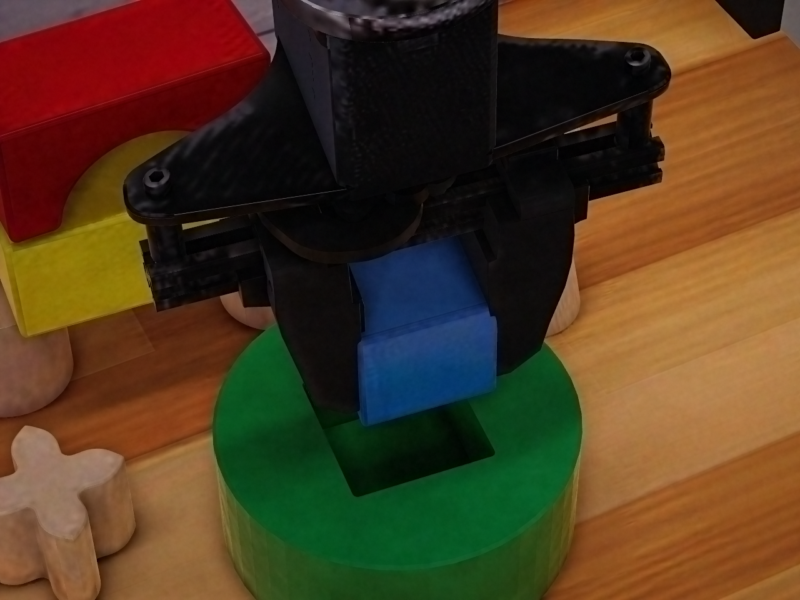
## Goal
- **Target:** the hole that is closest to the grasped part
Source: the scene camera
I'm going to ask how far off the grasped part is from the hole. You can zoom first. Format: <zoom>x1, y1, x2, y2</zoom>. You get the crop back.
<zoom>190, 190, 600, 600</zoom>
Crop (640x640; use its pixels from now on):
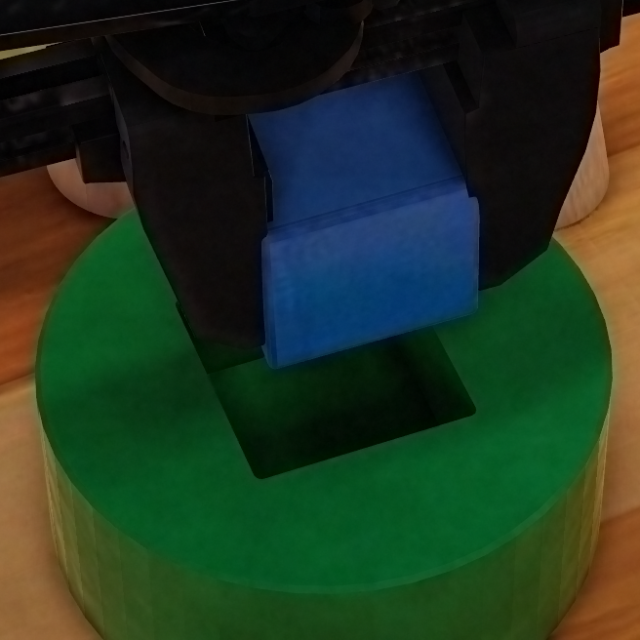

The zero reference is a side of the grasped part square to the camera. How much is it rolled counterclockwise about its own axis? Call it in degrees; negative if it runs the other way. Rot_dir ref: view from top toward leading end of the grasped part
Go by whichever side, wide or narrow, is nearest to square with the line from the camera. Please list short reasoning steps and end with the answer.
Across its leading end, its midline runs from (235, 283) to (440, 226)
Square to the camera, that would run from (231, 259) to (446, 251)
So it's rolled about 16° counterclockwise
Answer: 16

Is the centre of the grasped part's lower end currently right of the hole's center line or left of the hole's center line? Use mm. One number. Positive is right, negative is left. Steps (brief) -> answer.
Leading end at (338, 255), hole at (323, 356)
Gap along the axis ≈ 14.2 mm
Pushed straight in, it lands at (339, 325)
Its miss has a component of 16.4 px right
Scale that way ≈ 7.4 px/mm
Offset = 16.4 / 7.4 = 2.2 mm
Answer: 2.2

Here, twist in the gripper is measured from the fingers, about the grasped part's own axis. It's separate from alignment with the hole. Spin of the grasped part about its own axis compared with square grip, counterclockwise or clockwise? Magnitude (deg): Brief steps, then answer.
Across its leading end, its midline runs from (235, 283) to (440, 226)
Square in the fingers, that would run from (235, 282) to (441, 227)
So it's rolled about 1° counterclockwise
Answer: 1 degree counterclockwise

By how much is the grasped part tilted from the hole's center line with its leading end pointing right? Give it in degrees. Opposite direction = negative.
1

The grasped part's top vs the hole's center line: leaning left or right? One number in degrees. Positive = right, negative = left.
-1

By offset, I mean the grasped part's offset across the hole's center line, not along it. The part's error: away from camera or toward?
Away from the camera.

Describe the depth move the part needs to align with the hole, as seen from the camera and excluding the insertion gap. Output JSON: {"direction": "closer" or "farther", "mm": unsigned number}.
{"direction": "closer", "mm": 5.5}

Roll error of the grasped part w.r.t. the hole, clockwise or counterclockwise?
Clockwise

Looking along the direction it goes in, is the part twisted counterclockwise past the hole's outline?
No.

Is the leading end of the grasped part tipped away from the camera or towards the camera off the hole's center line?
Away

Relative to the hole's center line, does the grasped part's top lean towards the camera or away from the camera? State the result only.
Towards

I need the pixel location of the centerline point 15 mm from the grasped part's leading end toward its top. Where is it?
(336, 185)

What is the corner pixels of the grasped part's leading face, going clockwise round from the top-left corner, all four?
(202, 196), (403, 141), (479, 315), (270, 374)

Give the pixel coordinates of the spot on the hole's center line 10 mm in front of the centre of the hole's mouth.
(322, 307)

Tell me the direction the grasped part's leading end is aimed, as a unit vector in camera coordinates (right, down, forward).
[0.03, 0.62, 0.78]
